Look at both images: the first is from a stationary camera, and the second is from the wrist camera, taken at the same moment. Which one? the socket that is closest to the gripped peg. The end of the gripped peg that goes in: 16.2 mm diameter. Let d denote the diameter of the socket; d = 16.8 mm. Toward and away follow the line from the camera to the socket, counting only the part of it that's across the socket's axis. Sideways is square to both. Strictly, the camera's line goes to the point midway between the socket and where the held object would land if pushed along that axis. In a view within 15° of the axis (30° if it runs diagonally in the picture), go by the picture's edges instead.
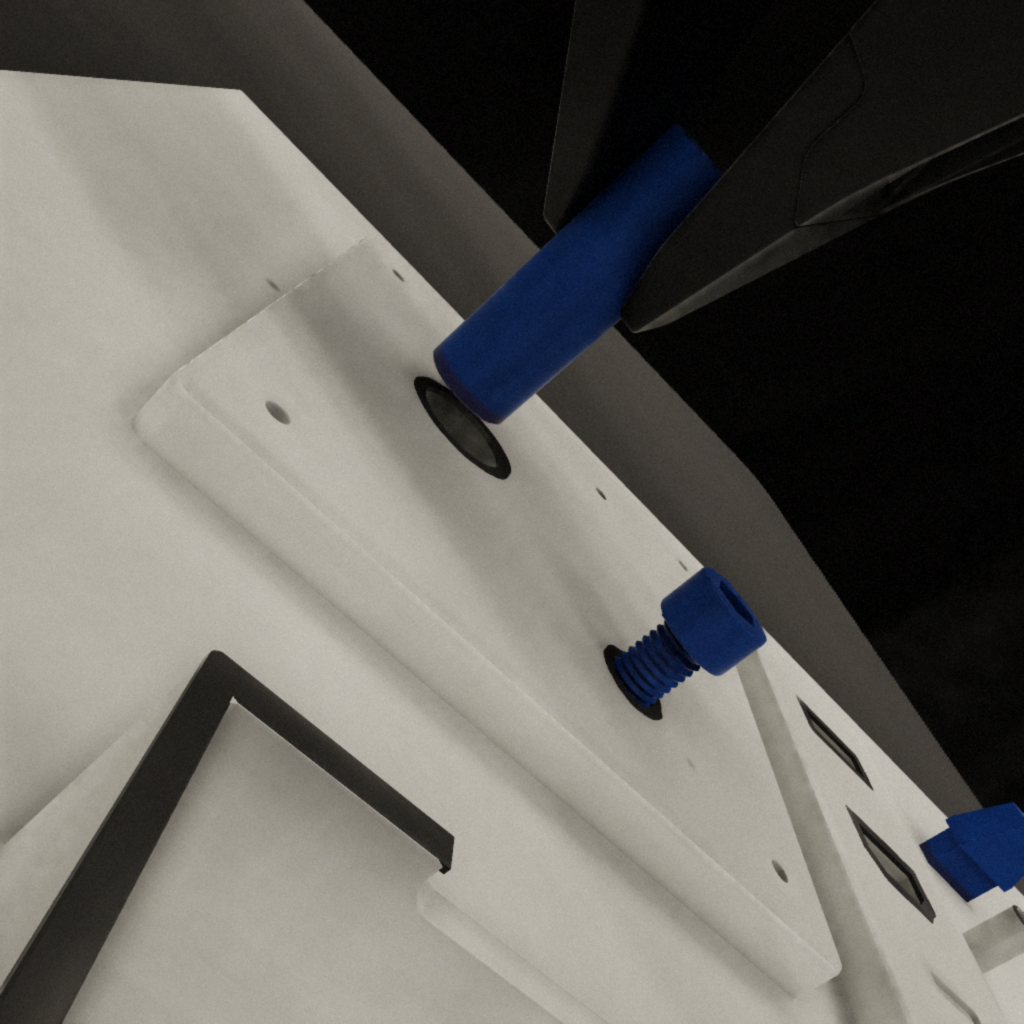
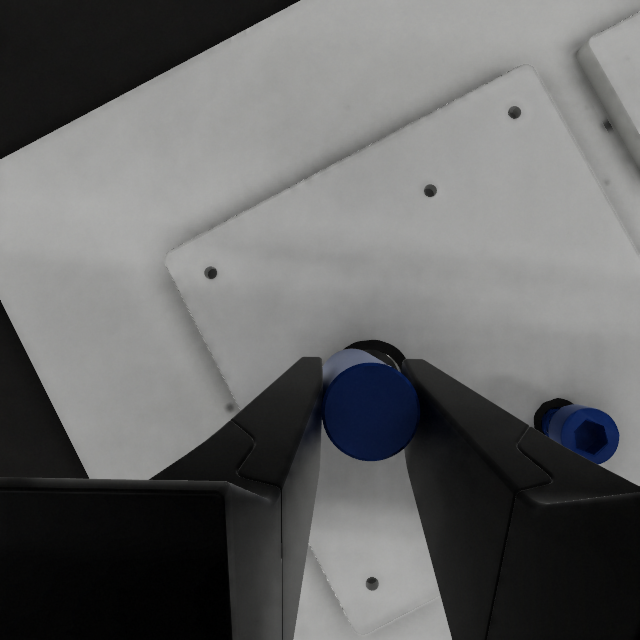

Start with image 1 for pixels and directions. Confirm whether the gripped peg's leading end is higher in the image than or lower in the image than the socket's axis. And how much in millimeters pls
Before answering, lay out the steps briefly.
Leading end at (466, 387), socket at (463, 427)
Gap along the axis ≈ 4.2 mm
Pushed straight in, it lands at (448, 404)
Its miss has a component of 26.7 px up in the image
Scale that way ≈ 6.13 px/mm
Offset = 26.7 / 6.13 = 4.4 mm
So: 4.4 mm higher
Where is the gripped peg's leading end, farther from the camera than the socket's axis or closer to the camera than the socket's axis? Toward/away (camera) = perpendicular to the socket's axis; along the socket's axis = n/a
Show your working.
Leading end at (466, 387), socket at (463, 427)
Gap along the axis ≈ 4.2 mm
Pushed straight in, it lands at (448, 404)
Its miss has a component of 3.8 px farther from the camera
Scale that way ≈ 1.68 px/mm
Offset = 3.8 / 1.68 = 2.3 mm
So: farther
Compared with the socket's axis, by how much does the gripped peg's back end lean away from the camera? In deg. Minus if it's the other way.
-2
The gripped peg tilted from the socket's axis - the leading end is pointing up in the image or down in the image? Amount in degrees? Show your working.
Leading end at (466, 387)
30 mm back along its center line: (606, 261)
If it were straight, that would be at (604, 257)
The difference has a component of 4.4 px down in the image
At about 6.59 px/mm, that's 4.4 / 6.59 = 0.7 mm
Its back end leans asin(0.7 / 30) = 1° that way, so its leading end points up in the image
So: 1° up
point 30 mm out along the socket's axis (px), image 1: (601, 299)
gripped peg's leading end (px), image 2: (351, 380)
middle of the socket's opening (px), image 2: (369, 382)
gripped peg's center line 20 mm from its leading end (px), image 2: (357, 389)
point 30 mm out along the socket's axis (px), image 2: (379, 393)
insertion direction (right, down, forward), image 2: [0.03, 0.04, 1.00]
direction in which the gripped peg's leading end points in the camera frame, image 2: [-0.01, 0.01, 1.00]
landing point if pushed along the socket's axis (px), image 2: (351, 379)
